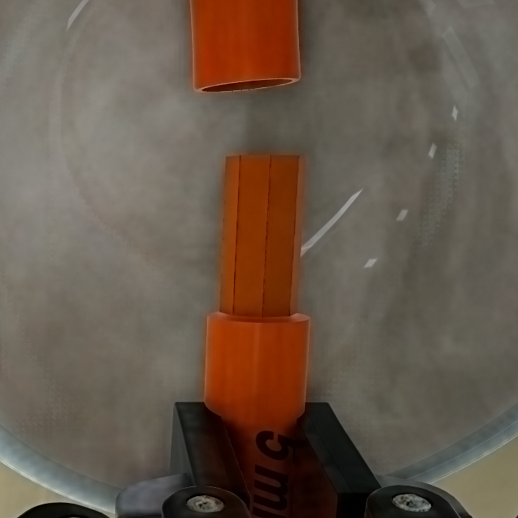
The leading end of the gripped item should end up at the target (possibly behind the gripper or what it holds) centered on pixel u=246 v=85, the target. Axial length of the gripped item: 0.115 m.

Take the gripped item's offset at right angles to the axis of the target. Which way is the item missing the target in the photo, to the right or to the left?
It's missing it to the right.
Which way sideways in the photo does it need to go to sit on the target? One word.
left
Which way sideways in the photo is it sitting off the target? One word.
right
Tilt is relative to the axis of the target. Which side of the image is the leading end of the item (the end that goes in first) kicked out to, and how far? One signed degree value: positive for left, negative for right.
-4.9°
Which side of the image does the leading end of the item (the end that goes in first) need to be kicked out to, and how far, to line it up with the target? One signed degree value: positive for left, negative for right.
4.9°
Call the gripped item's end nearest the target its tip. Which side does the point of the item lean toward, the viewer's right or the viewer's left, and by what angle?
The viewer's right, 4.9°
